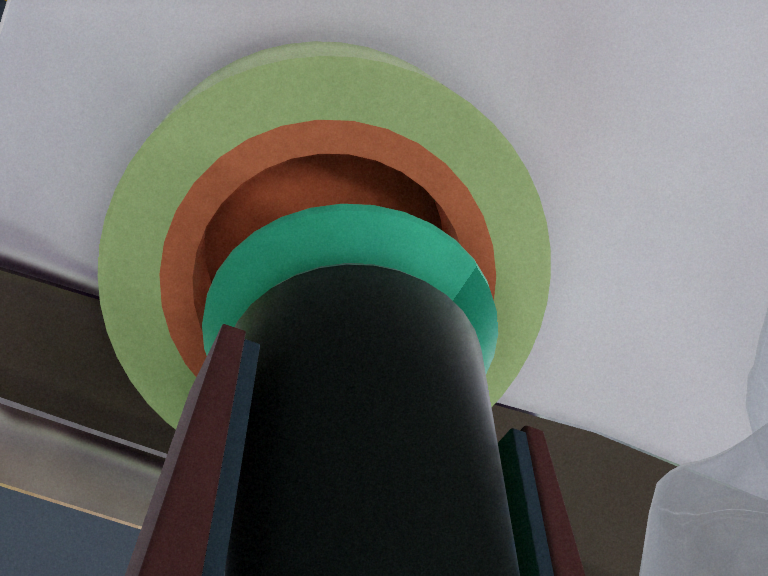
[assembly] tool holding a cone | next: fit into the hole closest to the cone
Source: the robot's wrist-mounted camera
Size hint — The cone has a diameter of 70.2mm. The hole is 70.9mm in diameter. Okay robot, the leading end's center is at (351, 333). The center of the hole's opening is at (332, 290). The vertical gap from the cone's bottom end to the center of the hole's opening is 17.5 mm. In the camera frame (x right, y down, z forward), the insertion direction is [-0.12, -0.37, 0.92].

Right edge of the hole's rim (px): (467, 267)
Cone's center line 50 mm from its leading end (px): (354, 500)
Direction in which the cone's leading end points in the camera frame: [-0.05, -0.57, 0.82]
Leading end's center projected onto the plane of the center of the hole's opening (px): (345, 304)

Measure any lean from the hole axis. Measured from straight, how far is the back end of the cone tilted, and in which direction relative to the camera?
13°, away from the camera

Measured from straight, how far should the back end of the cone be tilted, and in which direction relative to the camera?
13°, toward the camera

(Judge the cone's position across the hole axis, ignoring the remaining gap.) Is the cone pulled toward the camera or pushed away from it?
pushed

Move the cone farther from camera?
No

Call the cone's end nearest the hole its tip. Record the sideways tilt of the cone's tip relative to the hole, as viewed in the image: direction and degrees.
Right, 6°

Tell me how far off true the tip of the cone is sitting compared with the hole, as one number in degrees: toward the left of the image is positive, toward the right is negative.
-6°
